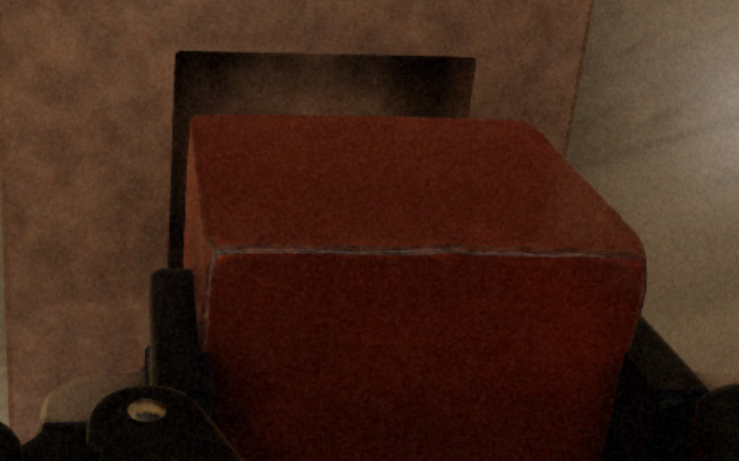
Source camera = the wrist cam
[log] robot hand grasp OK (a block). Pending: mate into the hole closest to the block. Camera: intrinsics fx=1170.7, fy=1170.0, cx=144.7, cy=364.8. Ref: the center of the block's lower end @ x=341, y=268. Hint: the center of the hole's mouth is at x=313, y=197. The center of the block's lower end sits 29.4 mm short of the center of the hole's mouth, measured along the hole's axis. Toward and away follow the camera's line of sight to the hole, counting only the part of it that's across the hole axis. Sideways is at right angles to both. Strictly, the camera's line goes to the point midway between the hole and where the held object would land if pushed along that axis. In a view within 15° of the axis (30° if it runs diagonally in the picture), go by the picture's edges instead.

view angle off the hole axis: 19°
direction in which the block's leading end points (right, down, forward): [-0.01, -0.49, 0.87]
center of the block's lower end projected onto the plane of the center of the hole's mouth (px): x=319, y=210
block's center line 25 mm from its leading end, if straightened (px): x=366, y=332
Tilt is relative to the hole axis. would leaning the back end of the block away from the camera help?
no
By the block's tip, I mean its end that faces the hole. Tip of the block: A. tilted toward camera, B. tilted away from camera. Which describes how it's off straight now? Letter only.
A
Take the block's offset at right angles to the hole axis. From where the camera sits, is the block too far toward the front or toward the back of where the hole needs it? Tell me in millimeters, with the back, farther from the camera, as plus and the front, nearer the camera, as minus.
+3 mm
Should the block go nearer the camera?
Yes
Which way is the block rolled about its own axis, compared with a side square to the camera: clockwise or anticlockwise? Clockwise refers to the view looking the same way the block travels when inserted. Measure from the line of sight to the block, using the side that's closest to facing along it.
clockwise
